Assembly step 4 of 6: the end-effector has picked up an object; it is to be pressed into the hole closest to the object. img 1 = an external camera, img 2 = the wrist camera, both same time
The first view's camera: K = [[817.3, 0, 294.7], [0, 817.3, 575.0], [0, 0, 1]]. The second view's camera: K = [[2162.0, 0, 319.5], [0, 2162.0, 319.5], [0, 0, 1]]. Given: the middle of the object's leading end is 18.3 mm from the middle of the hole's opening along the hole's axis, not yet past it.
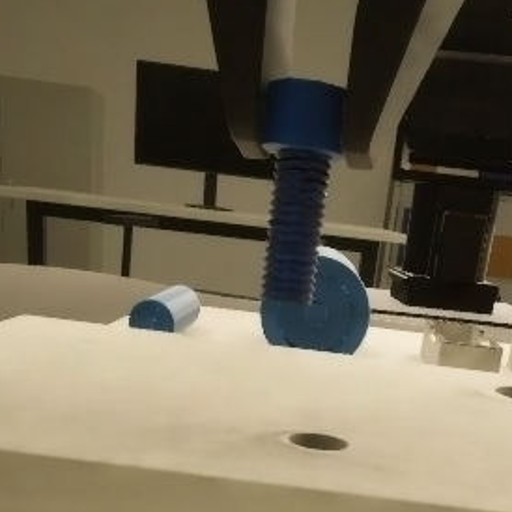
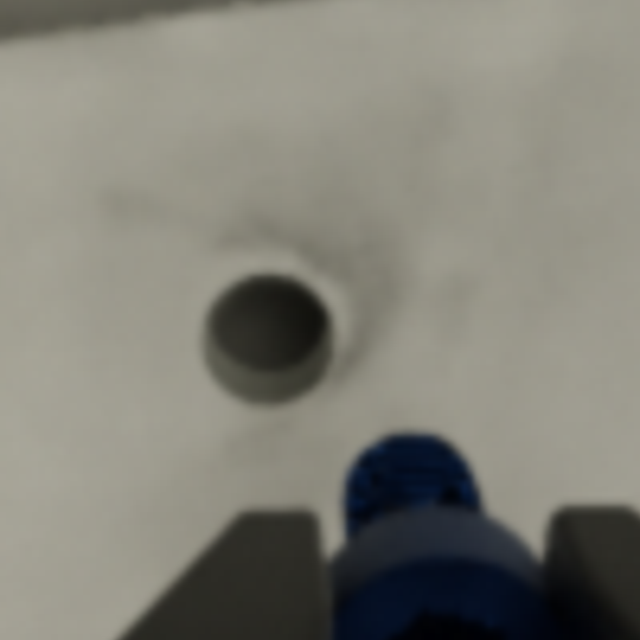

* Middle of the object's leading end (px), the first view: (285, 301)
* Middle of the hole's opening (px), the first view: (318, 440)
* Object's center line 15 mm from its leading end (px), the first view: (299, 192)
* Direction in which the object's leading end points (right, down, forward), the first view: [-0.14, 0.94, 0.32]
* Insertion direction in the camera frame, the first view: [-0.11, 0.90, 0.41]
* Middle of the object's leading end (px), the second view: (409, 493)
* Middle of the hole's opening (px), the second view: (268, 339)
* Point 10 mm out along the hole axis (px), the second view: (268, 363)
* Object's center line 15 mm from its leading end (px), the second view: (425, 583)
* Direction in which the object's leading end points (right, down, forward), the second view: [-0.02, -0.24, 0.97]
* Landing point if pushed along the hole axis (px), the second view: (391, 435)
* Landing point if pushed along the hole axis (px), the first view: (273, 422)
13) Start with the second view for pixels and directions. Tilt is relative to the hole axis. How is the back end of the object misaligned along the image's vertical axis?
Tilted down
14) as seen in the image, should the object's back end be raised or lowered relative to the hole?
it should be raised.
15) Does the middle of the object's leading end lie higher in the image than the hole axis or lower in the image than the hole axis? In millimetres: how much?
6.7 mm lower
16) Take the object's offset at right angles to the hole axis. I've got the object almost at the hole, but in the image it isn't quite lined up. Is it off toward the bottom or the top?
bottom
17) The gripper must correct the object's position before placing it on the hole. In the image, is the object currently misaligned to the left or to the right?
To the right
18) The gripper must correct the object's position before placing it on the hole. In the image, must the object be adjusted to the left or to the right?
To the left
